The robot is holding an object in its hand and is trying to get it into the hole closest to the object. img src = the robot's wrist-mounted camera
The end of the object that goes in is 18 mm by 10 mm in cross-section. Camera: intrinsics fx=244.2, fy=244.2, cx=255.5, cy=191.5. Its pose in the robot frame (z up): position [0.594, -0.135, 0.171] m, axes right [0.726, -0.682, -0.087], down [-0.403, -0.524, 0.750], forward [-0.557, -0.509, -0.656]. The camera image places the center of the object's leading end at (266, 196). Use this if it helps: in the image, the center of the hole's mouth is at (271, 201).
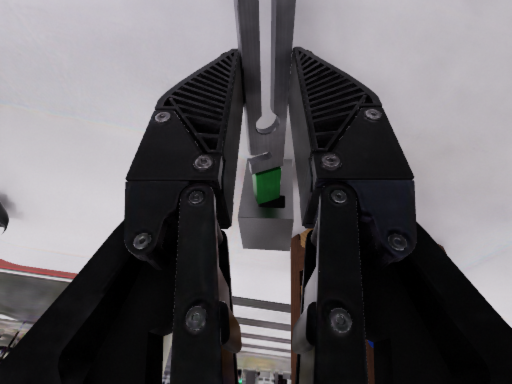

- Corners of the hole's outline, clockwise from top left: (259, 194), (285, 195), (285, 208), (258, 207)
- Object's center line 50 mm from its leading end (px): (266, 150)
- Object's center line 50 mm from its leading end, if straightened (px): (265, 144)

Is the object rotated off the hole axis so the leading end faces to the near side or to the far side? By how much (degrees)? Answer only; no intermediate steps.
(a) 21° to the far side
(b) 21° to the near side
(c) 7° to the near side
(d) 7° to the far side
d

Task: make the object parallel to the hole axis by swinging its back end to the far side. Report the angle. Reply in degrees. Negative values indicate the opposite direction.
7

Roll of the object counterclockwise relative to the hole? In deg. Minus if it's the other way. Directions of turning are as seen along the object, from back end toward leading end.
24

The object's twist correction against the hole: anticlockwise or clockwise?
The twist correction is clockwise.

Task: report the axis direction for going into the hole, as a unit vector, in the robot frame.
[-0.65, -0.76, 0.00]

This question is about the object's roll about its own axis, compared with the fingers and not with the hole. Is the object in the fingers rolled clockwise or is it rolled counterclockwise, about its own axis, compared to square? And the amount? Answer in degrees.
Counterclockwise, 20°

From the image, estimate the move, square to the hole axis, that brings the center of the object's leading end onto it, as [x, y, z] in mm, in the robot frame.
[3.1, -2.7, 1.4]

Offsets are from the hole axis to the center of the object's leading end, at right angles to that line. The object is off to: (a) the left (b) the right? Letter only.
a

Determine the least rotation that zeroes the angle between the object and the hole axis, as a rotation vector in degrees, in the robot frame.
[-5, 4, 1]

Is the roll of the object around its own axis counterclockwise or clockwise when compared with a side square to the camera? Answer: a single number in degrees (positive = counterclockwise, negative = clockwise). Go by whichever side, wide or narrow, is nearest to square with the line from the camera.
20
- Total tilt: 7°
